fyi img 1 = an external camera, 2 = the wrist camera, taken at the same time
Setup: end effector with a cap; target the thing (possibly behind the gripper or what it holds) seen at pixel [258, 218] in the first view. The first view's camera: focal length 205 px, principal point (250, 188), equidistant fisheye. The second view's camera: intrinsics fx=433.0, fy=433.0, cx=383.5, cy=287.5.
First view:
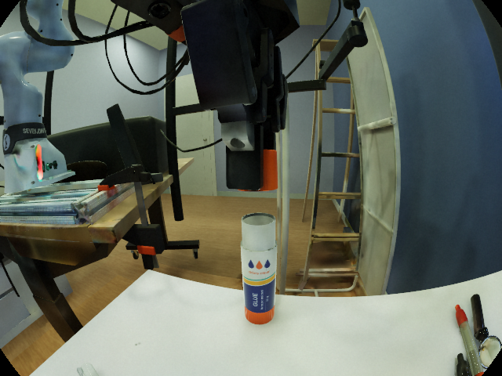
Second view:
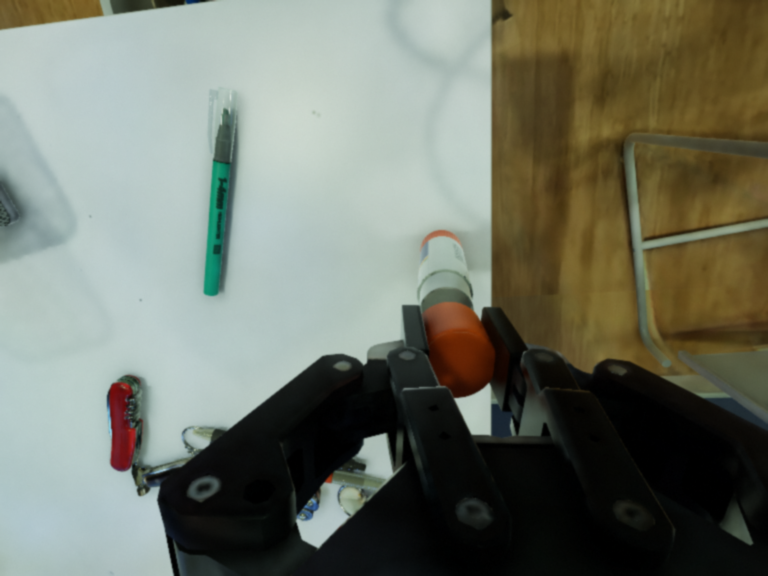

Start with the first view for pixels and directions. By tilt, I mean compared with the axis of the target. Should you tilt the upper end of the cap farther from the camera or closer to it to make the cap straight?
closer
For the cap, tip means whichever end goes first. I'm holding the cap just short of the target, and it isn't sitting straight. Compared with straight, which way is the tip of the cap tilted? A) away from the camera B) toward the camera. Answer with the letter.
B
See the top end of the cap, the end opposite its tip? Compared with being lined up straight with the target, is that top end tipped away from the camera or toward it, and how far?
Away from the camera, 6.0 degrees.
